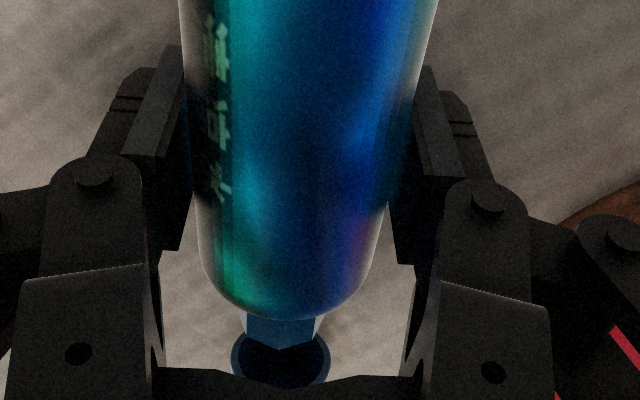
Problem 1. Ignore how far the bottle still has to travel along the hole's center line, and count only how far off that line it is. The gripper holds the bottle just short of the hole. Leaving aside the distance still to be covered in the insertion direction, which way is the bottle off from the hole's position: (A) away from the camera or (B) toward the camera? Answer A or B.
B

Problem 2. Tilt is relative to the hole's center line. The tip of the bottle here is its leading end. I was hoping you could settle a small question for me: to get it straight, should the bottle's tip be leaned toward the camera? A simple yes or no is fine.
Yes

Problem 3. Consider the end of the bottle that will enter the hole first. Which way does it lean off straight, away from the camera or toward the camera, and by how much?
Away from the camera, 11°

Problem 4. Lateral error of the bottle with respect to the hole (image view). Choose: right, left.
Left

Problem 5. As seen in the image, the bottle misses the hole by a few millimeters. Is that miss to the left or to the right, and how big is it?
To the left, 1.0 mm
